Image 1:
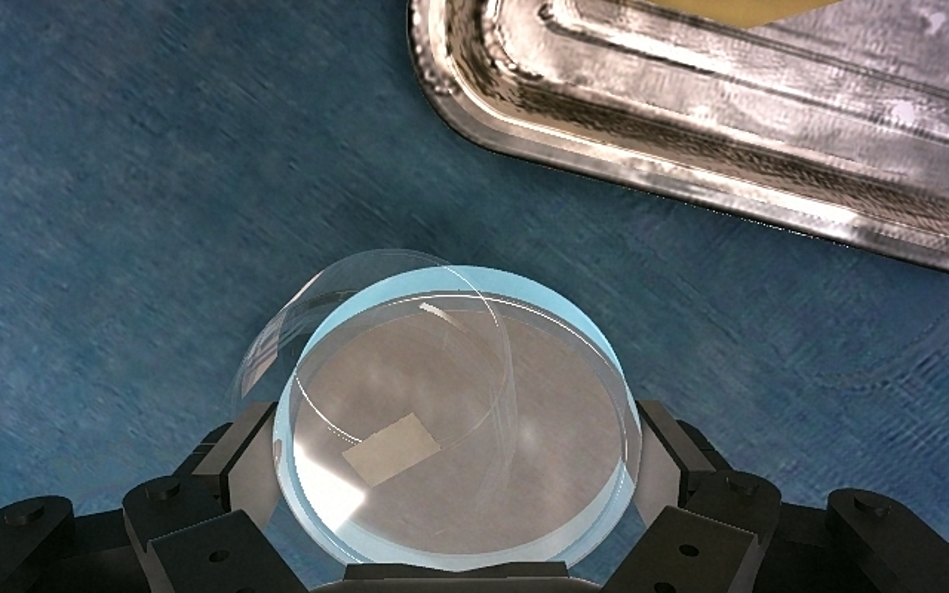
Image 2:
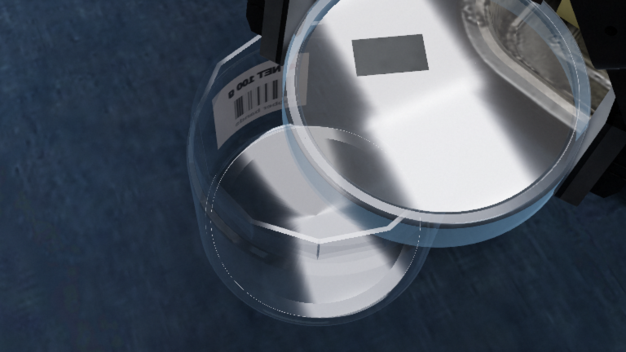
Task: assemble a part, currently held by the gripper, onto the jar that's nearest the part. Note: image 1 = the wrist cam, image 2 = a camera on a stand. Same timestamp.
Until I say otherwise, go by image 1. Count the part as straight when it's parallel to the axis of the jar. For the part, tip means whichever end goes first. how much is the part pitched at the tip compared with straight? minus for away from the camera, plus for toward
+4°
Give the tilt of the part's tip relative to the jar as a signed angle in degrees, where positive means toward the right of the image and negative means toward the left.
-2°
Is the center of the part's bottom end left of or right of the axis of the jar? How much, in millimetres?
Right, 22 mm
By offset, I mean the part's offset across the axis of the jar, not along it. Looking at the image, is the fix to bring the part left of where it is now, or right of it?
The fix is to bring it left.
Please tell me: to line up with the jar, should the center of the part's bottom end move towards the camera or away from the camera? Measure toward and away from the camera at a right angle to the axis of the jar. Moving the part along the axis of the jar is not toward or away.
Away
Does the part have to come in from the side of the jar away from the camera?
No
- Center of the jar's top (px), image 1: [363, 453]
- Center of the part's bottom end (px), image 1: [459, 425]
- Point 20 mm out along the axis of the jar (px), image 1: [347, 499]
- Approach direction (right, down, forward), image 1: [0.02, -0.30, 0.95]
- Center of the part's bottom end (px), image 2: [429, 107]
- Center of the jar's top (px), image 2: [324, 123]
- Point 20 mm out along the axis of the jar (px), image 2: [327, 84]
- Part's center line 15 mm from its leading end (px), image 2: [436, 81]
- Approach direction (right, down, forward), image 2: [-0.04, 0.47, 0.88]
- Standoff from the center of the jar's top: 9 mm
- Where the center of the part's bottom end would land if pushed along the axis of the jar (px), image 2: [424, 123]
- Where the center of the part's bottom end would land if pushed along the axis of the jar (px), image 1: [460, 408]
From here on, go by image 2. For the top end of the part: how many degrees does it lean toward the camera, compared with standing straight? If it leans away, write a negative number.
+5°
